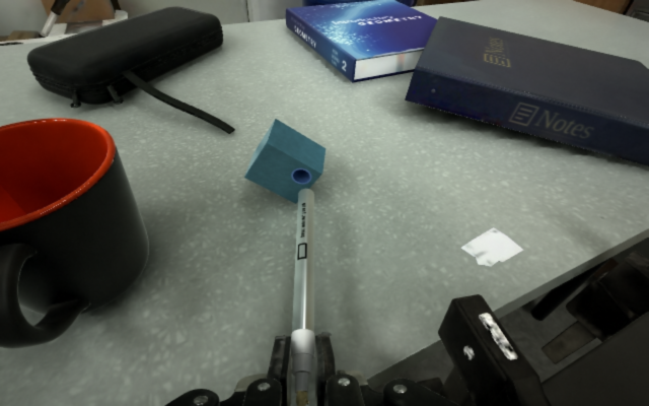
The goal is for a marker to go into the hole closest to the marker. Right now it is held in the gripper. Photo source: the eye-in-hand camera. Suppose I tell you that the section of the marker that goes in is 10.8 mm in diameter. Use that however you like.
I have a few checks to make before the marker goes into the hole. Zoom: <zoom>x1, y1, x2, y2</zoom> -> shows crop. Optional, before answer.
<zoom>240, 160, 350, 270</zoom>
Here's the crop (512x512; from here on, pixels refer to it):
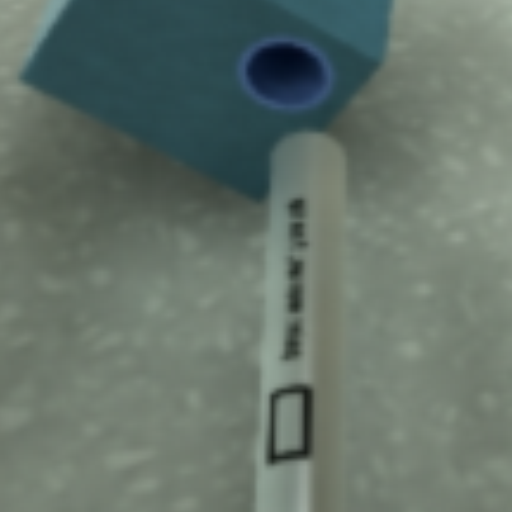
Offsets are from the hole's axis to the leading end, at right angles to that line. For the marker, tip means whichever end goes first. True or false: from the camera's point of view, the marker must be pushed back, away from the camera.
True
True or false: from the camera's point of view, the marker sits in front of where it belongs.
True
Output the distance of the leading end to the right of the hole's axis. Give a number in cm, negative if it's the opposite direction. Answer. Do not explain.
0.6
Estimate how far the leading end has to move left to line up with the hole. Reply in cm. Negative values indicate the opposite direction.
0.6
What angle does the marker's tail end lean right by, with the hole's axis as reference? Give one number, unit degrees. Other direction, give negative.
6
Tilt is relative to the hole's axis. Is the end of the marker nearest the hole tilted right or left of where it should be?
left
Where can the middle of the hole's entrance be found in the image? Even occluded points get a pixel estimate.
(286, 74)
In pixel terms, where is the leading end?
(308, 153)
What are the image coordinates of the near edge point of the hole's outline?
(291, 44)
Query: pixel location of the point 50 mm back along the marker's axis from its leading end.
(302, 426)
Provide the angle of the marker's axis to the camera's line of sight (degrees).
43°
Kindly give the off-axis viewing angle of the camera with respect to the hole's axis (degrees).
41°
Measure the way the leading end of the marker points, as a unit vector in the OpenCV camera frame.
[-0.03, -0.70, 0.71]
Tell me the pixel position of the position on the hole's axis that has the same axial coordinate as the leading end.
(268, 163)
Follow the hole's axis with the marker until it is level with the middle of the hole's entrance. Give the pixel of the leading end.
(323, 65)
